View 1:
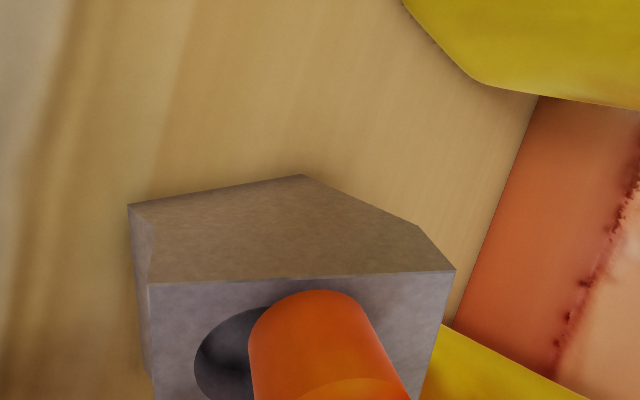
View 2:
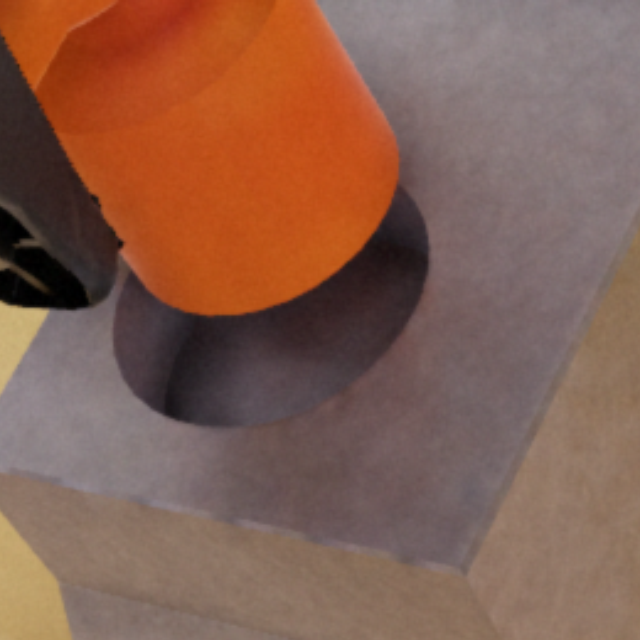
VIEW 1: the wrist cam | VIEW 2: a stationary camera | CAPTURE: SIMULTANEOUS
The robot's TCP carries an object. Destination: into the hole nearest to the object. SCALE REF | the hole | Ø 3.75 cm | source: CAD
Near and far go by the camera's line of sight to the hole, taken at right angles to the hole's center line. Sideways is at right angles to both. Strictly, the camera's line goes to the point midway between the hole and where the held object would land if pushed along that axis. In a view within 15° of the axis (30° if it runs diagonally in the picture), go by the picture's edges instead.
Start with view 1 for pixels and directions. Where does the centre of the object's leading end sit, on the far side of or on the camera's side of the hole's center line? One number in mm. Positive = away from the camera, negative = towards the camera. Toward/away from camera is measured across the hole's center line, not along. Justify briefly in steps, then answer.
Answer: View 1: leading end at (309, 339), hole at (264, 361)
View 2: leading end at (260, 197), hole at (267, 289)
Let g be the gap along the axis, d the offset away from view 1's camera, and s the offset to the right in view 1
s ≈ 13.1 mm
In view 1 it looks -3.0 mm out along the axis: 0.73 g + 0.69 d - 0.05 s = -3.0
In view 2 it looks 9.2 mm out along the axis: 0.72 g - 0.42 d + 0.56 s = 9.2
Solving: g = 0.4 mm, d = -3.8 mm
Answer: -3.8
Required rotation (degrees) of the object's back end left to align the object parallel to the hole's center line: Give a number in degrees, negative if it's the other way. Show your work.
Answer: Leading end at (309, 339)
10 mm back along its center line: (318, 367)
If it were straight, that would be at (318, 367)
The difference has a component of 0.1 px left
At about 4.01 px/mm, that's 0.1 / 4.01 = 0.0 mm
Its back end leans asin(0.0 / 10) = 0° that way
Answer: 0
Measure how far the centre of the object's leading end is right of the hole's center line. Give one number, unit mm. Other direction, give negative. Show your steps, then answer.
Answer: Leading end at (309, 339), hole at (264, 361)
Gap along the axis ≈ 0.3 mm
Pushed straight in, it lands at (309, 338)
Its miss has a component of 49.0 px right
Scale that way ≈ 3.74 px/mm
Offset = 49.0 / 3.74 = 13.1 mm
Answer: 13.1
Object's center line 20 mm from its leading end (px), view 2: (189, 78)
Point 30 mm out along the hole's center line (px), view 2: (155, 108)
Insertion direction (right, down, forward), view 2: [0.38, 0.53, 0.76]
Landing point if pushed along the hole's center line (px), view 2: (261, 199)
